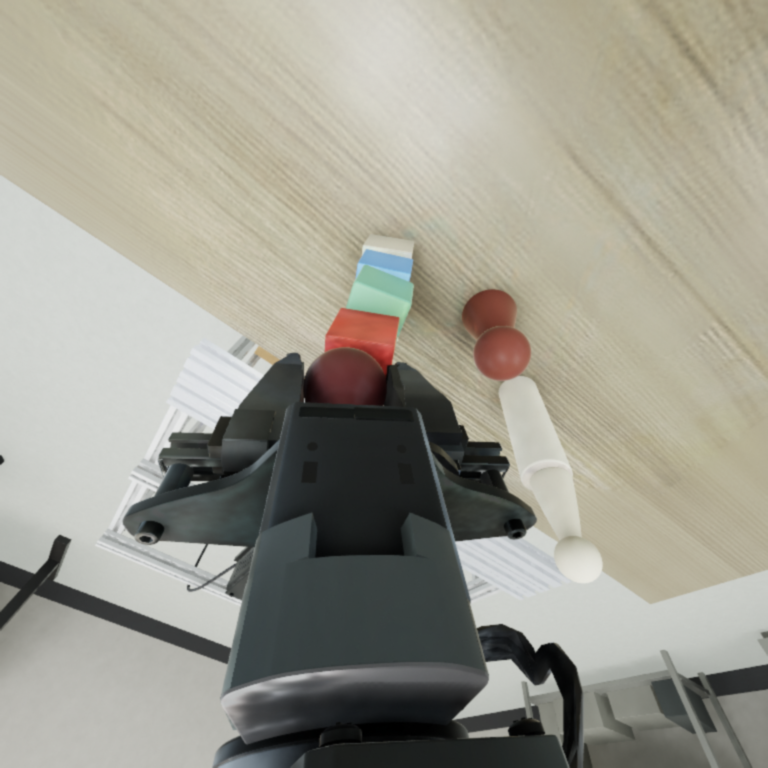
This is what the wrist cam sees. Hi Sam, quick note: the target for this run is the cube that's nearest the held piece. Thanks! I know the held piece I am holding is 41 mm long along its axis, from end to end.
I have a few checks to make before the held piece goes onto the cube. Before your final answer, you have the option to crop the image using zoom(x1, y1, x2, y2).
zoom(280, 290, 450, 460)
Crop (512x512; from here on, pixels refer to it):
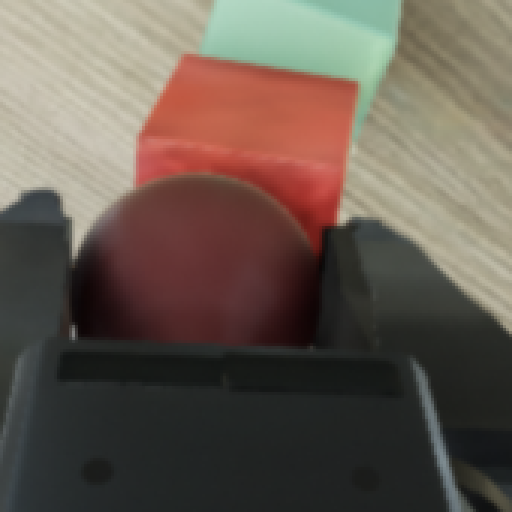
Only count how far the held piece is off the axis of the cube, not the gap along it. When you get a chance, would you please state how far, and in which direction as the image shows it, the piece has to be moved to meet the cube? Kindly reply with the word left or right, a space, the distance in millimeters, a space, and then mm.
right 3.6 mm
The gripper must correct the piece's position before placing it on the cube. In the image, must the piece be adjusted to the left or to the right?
To the right
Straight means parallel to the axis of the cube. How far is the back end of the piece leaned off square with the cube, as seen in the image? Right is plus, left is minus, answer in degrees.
10°
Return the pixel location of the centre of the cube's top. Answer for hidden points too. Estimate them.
(231, 242)
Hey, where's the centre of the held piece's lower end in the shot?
(198, 258)
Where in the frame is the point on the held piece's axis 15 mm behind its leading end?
(196, 326)
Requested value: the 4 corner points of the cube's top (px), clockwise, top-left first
(134, 130), (351, 171), (317, 342), (124, 305)
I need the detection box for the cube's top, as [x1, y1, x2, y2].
[124, 130, 351, 342]
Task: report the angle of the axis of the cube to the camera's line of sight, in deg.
34°
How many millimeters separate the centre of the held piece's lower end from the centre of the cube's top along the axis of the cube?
5.2 mm
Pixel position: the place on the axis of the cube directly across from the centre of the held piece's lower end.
(224, 262)
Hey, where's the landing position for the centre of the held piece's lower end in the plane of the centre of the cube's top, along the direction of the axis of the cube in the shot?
(205, 238)
